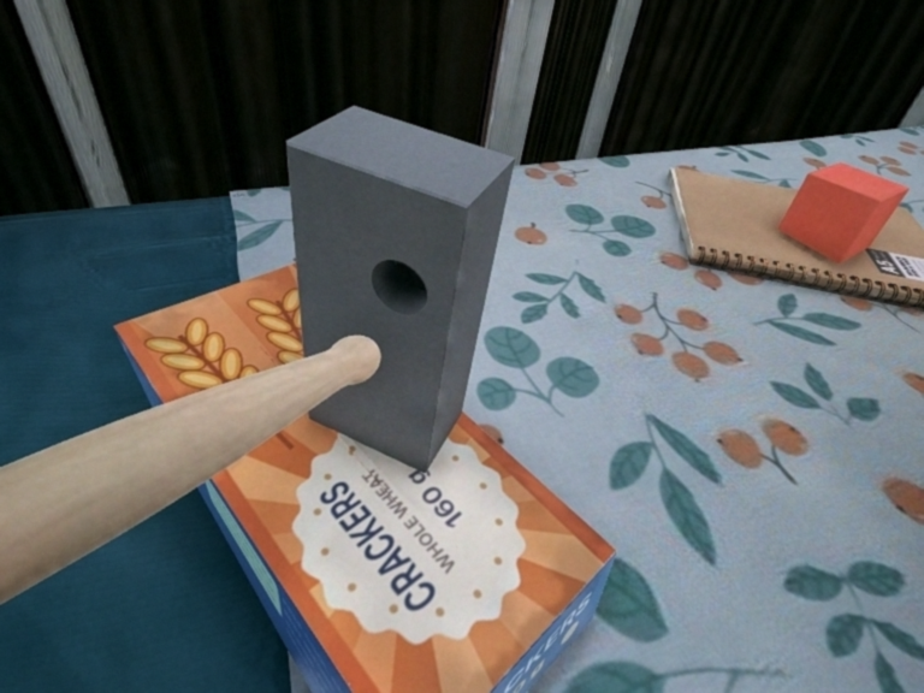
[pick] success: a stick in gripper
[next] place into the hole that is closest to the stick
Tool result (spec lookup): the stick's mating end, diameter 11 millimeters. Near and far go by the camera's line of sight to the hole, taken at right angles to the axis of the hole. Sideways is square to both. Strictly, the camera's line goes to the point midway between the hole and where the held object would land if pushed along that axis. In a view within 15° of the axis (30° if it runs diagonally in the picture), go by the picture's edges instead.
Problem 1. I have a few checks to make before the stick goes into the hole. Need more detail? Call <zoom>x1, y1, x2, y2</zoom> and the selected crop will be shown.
<zoom>250, 180, 600, 530</zoom>
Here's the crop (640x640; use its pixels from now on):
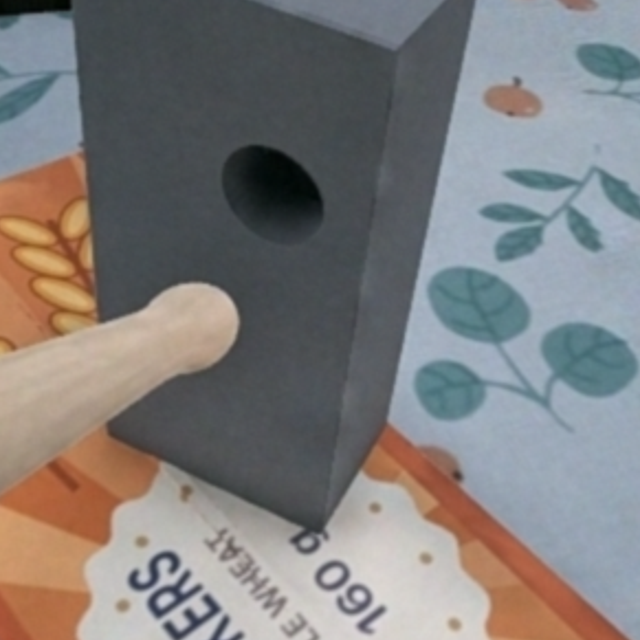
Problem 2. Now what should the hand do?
Swing the stick's tail end 16° right and 9° farther from the camera, pivoting on its leading end. Move the stick 0.6 cm left and 0.3 cm closer to the camera. Then slide it straight in.
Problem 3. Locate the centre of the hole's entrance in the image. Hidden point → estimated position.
(271, 196)
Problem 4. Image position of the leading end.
(224, 310)
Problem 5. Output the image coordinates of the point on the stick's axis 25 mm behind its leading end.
(86, 378)
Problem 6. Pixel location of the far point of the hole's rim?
(245, 226)
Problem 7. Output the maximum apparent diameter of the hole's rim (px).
117 px
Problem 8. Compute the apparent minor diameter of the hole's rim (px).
82 px
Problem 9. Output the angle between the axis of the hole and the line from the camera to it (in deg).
45°
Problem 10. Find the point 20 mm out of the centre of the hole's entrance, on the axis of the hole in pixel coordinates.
(196, 276)
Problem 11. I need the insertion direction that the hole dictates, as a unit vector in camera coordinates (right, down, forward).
[0.41, -0.59, 0.70]
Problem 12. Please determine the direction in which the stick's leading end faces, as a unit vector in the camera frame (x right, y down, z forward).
[0.50, -0.30, 0.81]
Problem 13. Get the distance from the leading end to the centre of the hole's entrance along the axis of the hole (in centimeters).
1.9 cm
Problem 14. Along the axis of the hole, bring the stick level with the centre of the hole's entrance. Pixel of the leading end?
(290, 234)
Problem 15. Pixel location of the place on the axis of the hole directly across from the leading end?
(202, 269)
